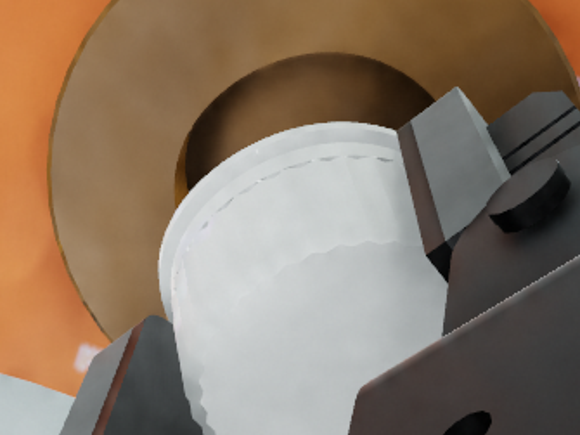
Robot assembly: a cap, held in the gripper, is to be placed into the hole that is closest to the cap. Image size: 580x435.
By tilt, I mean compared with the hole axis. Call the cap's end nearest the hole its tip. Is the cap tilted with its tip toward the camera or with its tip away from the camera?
It's tilted 11° with its tip toward the camera.
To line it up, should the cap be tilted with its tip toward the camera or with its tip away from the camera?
Tilt it 11° with its tip away from the camera.
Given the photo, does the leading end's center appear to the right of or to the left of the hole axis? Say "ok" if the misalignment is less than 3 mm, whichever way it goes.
ok
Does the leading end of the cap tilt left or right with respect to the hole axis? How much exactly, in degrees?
9° left
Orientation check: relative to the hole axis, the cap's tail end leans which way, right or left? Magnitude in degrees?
9° right
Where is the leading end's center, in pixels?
(321, 264)
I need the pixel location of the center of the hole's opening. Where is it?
(320, 191)
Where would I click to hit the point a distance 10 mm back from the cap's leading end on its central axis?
(335, 318)
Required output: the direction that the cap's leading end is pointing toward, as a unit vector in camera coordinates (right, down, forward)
[-0.13, -0.49, 0.86]
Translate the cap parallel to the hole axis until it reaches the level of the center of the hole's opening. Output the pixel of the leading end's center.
(324, 193)
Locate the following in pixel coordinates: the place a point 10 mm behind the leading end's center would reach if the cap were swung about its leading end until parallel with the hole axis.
(320, 298)
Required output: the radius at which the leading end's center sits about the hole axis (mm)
0.6
